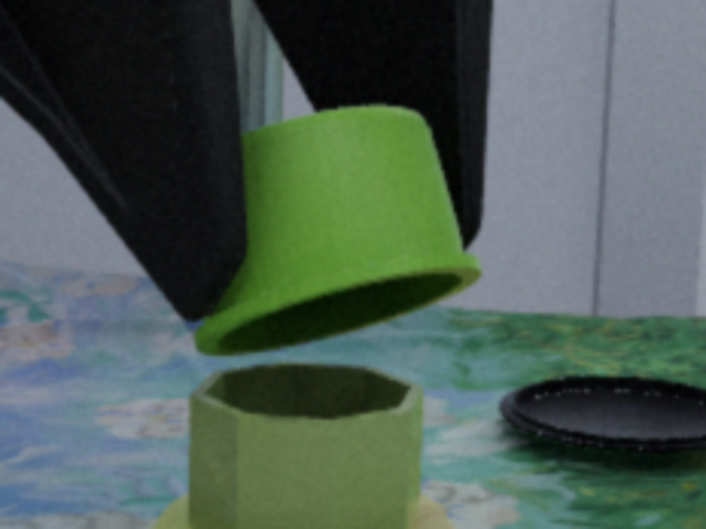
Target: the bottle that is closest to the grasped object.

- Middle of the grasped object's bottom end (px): (341, 312)
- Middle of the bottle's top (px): (308, 390)
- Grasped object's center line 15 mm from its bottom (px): (306, 186)
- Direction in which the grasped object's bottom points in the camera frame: [0.28, 0.95, -0.15]
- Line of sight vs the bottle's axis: 75 deg
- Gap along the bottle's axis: 9.9 mm
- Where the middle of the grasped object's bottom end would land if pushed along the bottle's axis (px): (338, 398)

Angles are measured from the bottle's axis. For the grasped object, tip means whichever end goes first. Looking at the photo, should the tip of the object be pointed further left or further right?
It should be pointed further left.

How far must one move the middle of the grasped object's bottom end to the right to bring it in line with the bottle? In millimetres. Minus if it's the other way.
-3.4

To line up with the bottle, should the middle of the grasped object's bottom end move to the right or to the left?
Left

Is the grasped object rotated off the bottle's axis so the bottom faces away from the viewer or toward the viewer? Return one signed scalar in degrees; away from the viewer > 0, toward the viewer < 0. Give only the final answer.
-23
